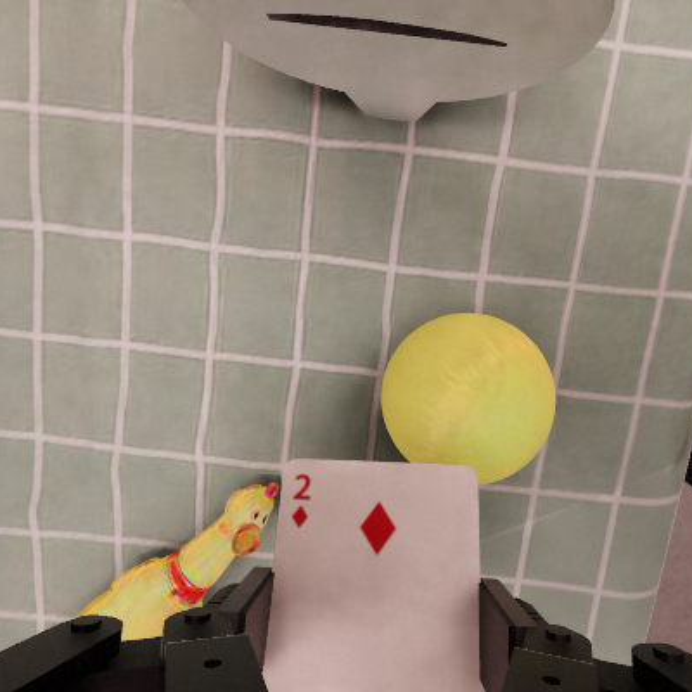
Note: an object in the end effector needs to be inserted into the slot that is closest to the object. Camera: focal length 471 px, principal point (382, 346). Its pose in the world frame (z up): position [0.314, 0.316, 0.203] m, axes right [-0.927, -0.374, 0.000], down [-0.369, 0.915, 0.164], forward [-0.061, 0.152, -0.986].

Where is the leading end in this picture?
(380, 461)
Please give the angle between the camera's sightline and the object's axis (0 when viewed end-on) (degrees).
84.0°
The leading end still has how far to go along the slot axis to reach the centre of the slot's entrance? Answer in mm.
114.5 mm
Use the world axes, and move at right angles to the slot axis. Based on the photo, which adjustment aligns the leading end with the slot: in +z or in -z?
+z
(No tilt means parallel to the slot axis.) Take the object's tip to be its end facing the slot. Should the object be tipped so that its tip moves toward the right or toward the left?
Its tip should move toward the right.
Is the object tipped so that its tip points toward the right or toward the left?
Its tip points toward the left.
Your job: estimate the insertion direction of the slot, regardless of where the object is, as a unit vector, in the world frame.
[0.27, -0.96, 0.00]
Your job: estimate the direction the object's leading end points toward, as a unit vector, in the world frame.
[0.29, -0.82, -0.49]
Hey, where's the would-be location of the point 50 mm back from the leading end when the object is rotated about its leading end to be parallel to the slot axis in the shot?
(363, 613)
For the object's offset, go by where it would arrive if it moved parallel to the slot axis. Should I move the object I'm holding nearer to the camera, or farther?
I should move it nearer.
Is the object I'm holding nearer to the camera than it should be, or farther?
It's farther than it should be.
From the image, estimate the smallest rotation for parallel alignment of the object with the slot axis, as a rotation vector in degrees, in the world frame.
[-28, -8, -3]
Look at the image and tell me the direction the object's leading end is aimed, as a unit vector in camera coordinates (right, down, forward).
[0.04, -0.94, 0.34]
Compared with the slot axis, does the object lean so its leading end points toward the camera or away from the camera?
Away
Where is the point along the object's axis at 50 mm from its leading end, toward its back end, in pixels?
(372, 661)
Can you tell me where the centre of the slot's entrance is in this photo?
(387, 27)
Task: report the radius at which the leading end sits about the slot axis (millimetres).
11.1 mm
